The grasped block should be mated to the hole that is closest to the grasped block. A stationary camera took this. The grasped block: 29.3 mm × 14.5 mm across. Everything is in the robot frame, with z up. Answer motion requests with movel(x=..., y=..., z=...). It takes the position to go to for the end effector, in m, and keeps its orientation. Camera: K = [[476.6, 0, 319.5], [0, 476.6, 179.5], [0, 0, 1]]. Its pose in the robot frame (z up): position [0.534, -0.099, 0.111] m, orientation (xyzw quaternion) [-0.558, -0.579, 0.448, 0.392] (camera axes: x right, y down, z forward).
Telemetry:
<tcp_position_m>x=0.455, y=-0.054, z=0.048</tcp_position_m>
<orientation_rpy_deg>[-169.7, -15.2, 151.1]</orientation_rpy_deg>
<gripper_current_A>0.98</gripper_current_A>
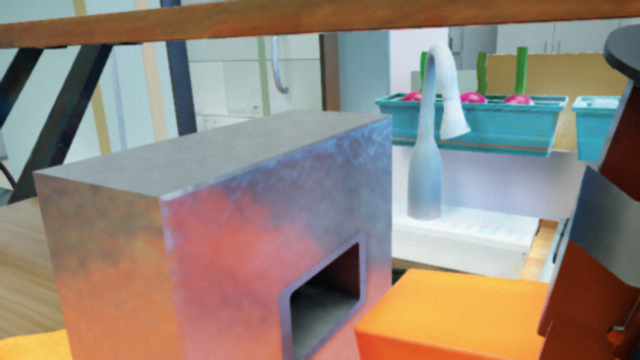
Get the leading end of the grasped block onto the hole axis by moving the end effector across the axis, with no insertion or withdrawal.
movel(x=0.456, y=-0.054, z=0.050)
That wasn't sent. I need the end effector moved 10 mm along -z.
movel(x=0.455, y=-0.054, z=0.038)
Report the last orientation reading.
[-169.7, -15.2, 151.1]
